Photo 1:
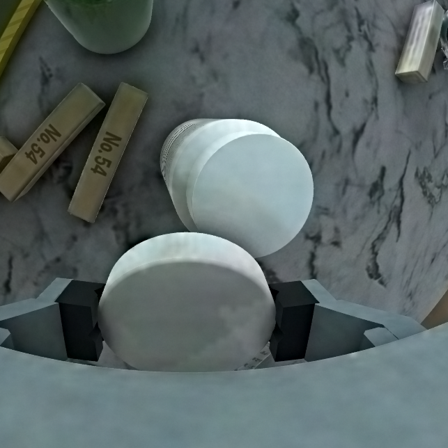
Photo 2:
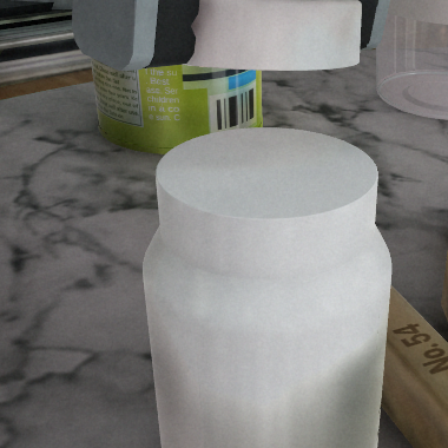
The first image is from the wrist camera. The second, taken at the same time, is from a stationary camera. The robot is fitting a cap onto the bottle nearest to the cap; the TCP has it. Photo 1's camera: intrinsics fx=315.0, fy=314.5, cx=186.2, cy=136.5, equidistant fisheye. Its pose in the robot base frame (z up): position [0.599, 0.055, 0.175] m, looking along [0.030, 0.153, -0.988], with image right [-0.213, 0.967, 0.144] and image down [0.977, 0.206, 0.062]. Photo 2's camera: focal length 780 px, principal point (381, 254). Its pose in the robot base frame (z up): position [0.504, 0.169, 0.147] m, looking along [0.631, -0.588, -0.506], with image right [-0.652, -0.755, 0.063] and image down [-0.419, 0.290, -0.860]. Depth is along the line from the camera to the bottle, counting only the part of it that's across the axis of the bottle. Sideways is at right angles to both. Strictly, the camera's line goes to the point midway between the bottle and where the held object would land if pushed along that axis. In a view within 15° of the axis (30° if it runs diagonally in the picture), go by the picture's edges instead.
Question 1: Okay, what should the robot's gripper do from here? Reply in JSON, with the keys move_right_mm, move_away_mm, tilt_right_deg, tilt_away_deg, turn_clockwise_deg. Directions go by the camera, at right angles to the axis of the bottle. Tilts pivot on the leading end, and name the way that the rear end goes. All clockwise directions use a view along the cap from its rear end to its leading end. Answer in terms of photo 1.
{"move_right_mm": 34.2, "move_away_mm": -11.5, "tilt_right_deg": 10, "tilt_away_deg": -2, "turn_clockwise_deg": 0}
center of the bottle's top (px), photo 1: (257, 199)
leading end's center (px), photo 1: (186, 301)
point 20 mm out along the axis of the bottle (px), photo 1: (285, 218)
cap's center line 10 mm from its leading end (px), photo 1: (186, 324)
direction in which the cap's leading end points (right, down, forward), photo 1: [0.00, -0.18, 0.98]
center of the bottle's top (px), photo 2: (268, 167)
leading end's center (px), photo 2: (252, 56)
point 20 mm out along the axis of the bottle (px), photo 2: (267, 61)
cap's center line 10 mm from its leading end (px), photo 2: (252, 8)
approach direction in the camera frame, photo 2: [-0.06, 0.86, 0.51]
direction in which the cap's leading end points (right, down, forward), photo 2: [-0.05, 0.94, 0.34]
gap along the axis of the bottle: 10 mm
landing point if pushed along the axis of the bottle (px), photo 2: (253, 101)
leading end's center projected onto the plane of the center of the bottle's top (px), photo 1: (182, 284)
